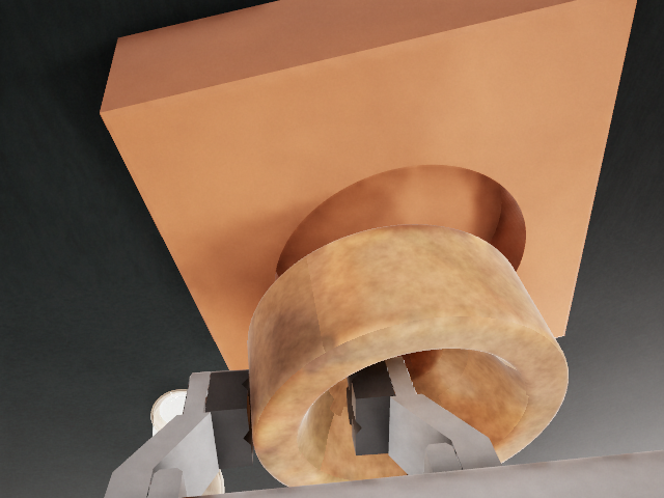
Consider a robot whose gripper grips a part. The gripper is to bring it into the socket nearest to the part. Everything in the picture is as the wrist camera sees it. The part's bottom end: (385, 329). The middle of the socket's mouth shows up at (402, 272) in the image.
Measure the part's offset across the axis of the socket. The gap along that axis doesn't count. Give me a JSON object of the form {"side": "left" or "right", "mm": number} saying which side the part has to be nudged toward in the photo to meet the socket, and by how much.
{"side": "right", "mm": 10}
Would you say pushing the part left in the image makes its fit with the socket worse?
Yes
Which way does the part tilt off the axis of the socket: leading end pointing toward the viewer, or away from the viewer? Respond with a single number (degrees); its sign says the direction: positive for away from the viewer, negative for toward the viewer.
2.0
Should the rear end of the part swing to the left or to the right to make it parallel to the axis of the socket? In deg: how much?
0.9 deg right
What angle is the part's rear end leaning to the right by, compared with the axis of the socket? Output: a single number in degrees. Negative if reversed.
-0.9
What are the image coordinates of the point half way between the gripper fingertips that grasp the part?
(299, 382)
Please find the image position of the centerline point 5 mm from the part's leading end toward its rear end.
(389, 343)
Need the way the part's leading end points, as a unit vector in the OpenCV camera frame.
[-0.16, -0.65, 0.75]
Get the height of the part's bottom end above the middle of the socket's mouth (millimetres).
19
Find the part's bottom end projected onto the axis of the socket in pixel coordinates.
(421, 319)
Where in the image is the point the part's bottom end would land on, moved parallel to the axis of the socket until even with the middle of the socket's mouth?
(369, 281)
